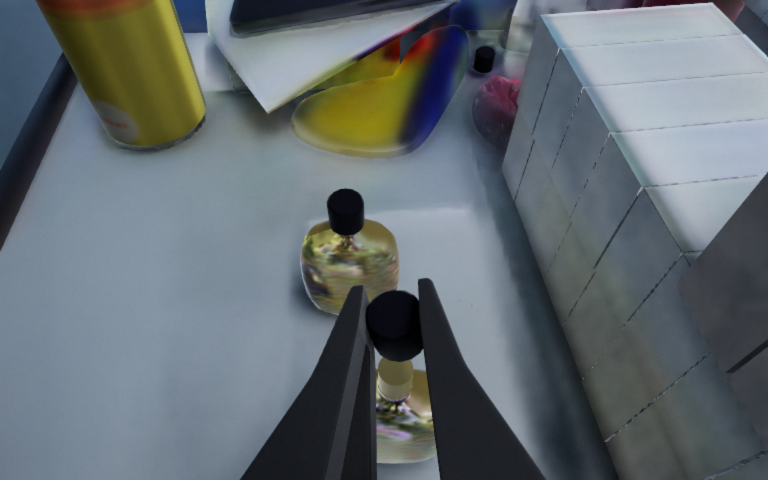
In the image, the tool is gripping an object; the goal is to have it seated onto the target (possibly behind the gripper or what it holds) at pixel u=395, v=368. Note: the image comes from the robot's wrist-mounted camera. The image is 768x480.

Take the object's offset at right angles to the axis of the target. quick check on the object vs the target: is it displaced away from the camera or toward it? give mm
toward the camera, 4 mm
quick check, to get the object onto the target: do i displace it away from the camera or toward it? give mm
away from the camera, 4 mm
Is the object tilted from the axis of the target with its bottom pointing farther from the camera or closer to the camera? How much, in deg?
3° farther
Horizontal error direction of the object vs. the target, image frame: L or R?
R
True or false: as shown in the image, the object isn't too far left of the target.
True
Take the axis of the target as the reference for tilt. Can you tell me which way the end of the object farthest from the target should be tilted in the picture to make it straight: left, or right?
Right
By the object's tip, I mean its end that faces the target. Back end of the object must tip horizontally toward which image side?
Right
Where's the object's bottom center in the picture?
[400, 336]
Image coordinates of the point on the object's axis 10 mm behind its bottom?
[395, 320]
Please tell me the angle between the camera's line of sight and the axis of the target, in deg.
24
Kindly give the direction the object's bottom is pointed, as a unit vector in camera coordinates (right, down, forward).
[0.15, 0.57, 0.81]
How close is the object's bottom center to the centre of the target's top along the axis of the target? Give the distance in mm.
29 mm
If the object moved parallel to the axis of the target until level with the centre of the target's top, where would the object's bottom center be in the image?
[397, 379]
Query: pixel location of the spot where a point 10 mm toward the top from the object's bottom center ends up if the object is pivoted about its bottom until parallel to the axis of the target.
[401, 318]
